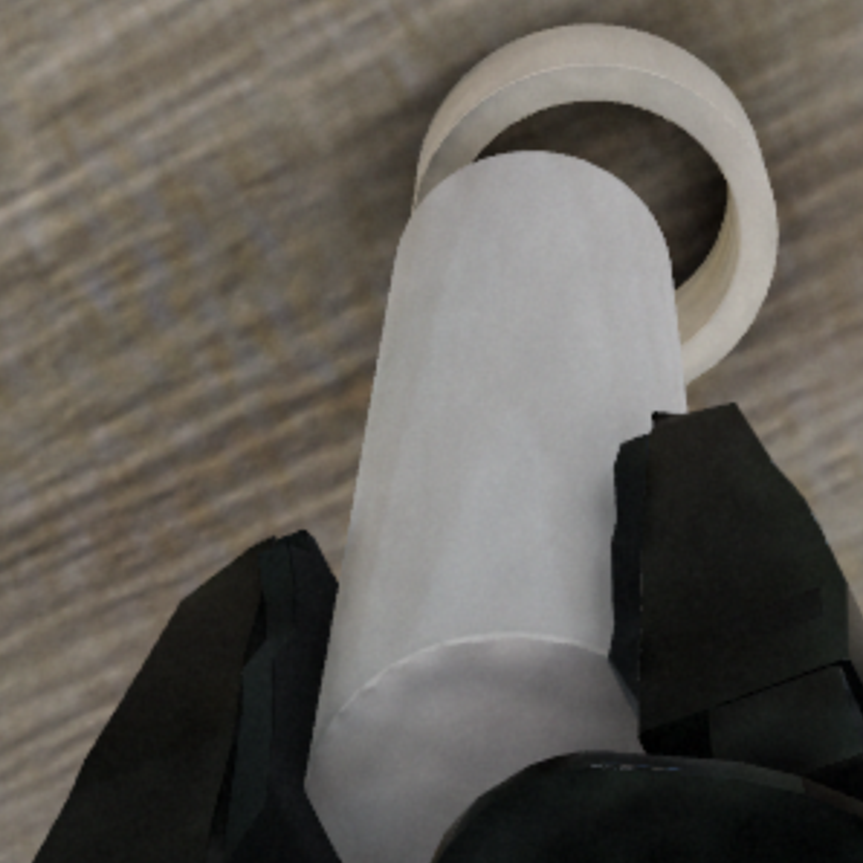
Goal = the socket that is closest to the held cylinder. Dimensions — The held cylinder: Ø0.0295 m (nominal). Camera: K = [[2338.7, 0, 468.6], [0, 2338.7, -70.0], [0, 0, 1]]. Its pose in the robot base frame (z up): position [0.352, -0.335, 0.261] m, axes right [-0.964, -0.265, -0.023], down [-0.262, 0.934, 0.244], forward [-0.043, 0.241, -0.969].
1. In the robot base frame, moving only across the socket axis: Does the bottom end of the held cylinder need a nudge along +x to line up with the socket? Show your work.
Move right ≈ 6.8 mm, along [-0.95, -0.31, 0.00]
Move farther from the camera ≈ 0.8 mm, along [-0.31, 0.95, 0.00]
x: 6.8 × -0.95 + 0.8 × -0.31 = -6.7 mm
Answer: no

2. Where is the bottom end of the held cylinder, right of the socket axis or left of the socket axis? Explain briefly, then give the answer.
Leading end at (532, 279), socket at (593, 240)
Gap along the axis ≈ 12.5 mm
Pushed straight in, it lands at (532, 235)
Its miss has a component of 61.2 px left
Scale that way ≈ 8.97 px/mm
Offset = 61.2 / 8.97 = 6.8 mm
Answer: left

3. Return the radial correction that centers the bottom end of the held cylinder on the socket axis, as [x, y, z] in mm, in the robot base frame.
[-6.7, -1.4, 0.0]

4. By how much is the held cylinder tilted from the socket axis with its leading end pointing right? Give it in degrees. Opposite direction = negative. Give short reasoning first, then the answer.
Leading end at (532, 279)
50 mm back along its center line: (525, 516)
If it were straight, that would be at (534, 506)
The difference has a component of 9.4 px left
At about 11.68 px/mm, that's 9.4 / 11.68 = 0.8 mm
Its rear end leans asin(0.8 / 50) = 1° that way, so its leading end points right
Answer: 1

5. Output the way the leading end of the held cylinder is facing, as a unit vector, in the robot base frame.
[-0.01, -0.02, -1.00]

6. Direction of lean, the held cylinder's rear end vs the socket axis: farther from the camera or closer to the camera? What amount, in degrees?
1° farther

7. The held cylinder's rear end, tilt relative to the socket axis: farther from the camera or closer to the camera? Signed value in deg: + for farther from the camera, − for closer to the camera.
1

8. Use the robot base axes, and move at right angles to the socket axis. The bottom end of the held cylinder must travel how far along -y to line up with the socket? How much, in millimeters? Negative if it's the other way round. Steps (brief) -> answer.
Move right ≈ 6.8 mm, along [-0.95, -0.31, 0.00]
Move farther from the camera ≈ 0.8 mm, along [-0.31, 0.95, 0.00]
y: 6.8 × -0.31 + 0.8 × 0.95 = -1.3 mm
Answer: 1.3

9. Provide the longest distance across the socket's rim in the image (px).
291

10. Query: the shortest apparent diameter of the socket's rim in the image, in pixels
271

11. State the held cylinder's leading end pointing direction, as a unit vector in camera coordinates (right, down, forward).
[0.04, -0.26, 0.96]

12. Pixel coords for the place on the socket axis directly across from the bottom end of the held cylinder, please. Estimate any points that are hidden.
(597, 284)
